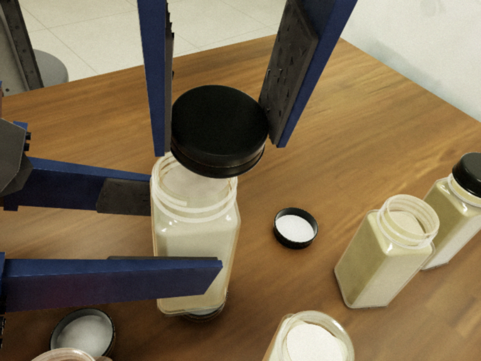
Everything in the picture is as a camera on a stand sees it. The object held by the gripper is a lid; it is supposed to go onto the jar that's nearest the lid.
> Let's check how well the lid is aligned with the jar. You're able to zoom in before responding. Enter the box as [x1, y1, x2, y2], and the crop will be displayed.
[130, 60, 340, 270]
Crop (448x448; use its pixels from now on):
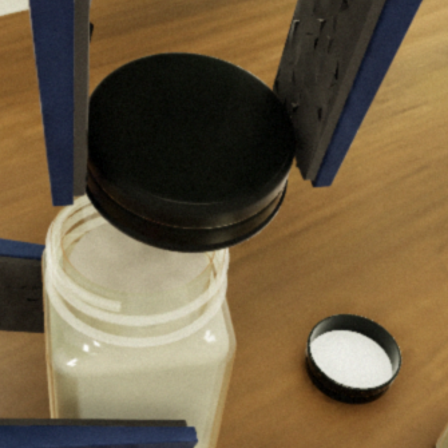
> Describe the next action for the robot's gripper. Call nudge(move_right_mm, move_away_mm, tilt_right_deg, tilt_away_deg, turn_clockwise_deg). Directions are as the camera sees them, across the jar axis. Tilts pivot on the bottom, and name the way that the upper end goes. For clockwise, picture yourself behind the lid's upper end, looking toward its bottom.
nudge(-8.1, -6.3, -2, 10, 0)
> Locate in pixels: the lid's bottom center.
[184, 167]
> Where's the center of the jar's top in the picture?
[139, 232]
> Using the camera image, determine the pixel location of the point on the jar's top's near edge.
[132, 299]
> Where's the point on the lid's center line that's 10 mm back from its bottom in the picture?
[190, 133]
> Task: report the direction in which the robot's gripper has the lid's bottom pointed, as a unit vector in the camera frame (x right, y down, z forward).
[-0.16, 0.55, 0.82]
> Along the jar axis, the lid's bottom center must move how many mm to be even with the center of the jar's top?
13 mm
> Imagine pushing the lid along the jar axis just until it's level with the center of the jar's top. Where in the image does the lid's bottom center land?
[180, 214]
